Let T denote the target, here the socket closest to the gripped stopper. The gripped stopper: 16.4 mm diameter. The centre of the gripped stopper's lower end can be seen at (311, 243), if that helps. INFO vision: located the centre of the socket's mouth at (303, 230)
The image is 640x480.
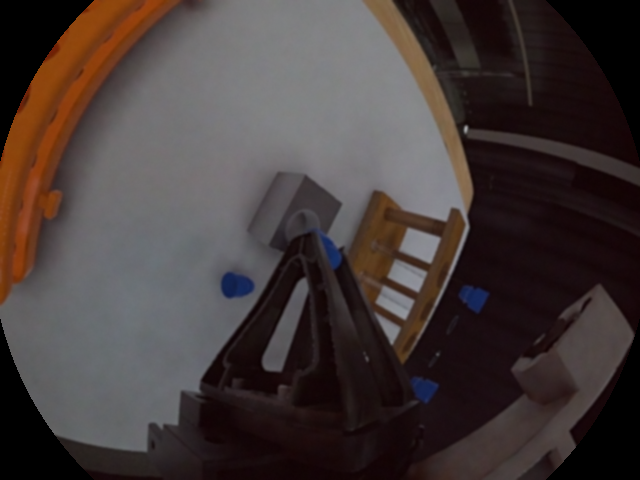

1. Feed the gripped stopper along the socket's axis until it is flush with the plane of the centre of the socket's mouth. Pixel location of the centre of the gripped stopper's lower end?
(295, 236)

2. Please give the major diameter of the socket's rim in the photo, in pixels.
38

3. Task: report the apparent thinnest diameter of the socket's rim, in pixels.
30

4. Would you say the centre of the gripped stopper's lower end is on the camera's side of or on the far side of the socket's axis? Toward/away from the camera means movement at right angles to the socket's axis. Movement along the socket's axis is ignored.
camera's side

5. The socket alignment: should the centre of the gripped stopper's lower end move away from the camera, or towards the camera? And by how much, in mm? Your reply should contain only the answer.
2.9 mm away

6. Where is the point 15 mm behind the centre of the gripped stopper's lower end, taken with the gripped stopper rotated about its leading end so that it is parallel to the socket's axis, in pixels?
(330, 253)

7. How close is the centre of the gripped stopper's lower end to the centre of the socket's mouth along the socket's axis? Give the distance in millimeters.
14.3 mm

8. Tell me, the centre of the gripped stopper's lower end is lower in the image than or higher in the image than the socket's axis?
lower

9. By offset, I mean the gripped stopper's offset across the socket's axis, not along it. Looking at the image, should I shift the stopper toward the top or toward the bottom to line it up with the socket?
Shift it toward the top of the image.
